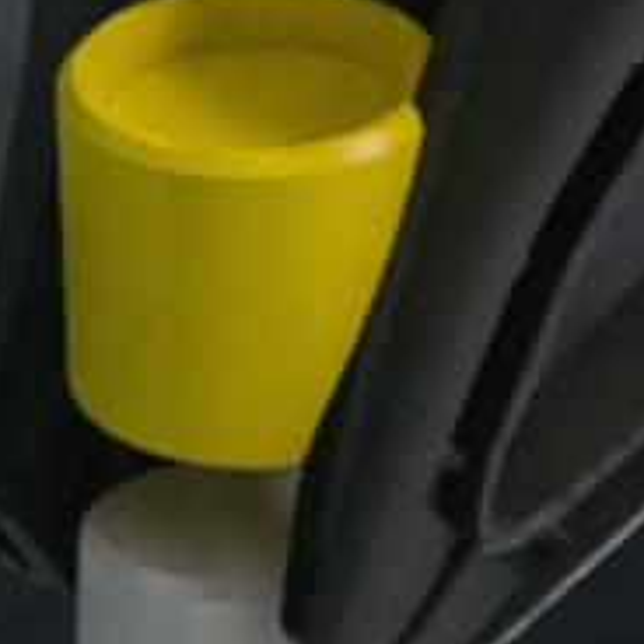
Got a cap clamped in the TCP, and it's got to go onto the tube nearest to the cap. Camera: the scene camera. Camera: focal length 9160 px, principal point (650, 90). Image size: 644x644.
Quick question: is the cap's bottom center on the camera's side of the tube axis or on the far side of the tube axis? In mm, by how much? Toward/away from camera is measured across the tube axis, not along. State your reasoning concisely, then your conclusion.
Bottom at (263, 366), tube at (229, 520)
Gap along the axis ≈ 10.2 mm
Pushed straight on, it lands at (259, 505)
Its miss has a component of 15.4 px away from the camera
Scale that way ≈ 6.83 px/mm
Offset = 15.4 / 6.83 = 2.3 mm
Final answer: 2.3 mm to the far side
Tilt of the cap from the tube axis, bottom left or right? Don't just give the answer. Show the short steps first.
Bottom at (263, 366)
20 mm back along its center line: (256, 100)
If it were straight, that would be at (272, 89)
The difference has a component of 15.9 px left
At about 15.43 px/mm, that's 15.9 / 15.43 = 1.0 mm
Its top leans asin(1.0 / 20) = 3° that way, so its bottom points right
Final answer: right
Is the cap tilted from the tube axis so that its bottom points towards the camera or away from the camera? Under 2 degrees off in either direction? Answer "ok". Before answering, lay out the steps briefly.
If it were straight, the cap would be seen about 64° from end-on
It's seen about 60° from end-on
Its top leans 64 - 60 = 4° towards the camera, so its bottom points away from the camera
Final answer: away
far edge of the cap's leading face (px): (265, 269)
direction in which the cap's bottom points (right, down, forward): [0.00, 0.88, 0.48]
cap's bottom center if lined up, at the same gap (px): (233, 380)
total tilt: 5 degrees
